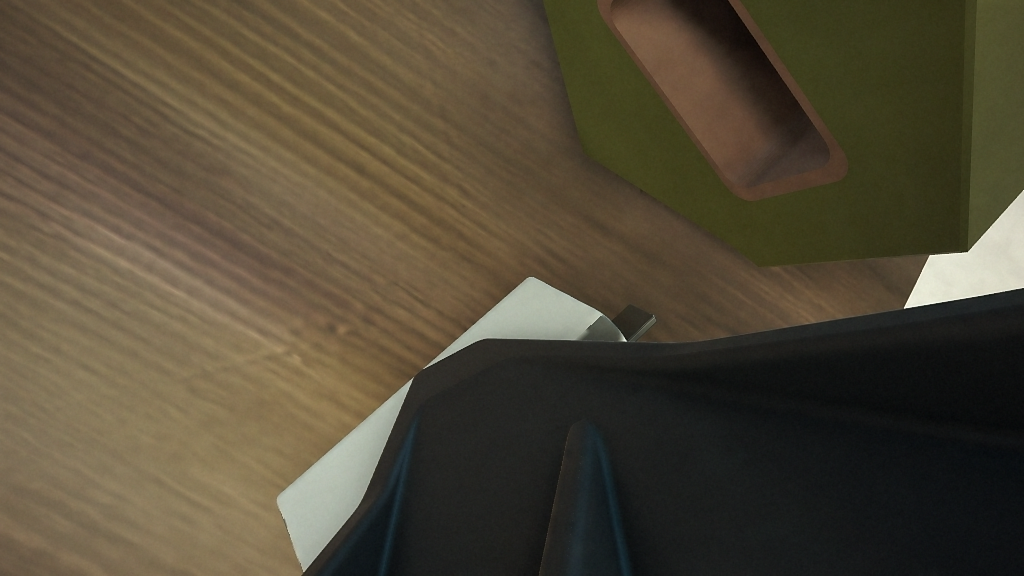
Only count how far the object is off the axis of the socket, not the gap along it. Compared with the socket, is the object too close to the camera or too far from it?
Too far
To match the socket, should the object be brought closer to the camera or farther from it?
Closer
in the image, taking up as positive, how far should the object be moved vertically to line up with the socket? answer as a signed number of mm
+24 mm
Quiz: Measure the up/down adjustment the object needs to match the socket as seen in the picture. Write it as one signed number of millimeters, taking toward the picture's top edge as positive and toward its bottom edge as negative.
+24 mm
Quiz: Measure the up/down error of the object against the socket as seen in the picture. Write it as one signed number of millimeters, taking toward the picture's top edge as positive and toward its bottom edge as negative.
-24 mm
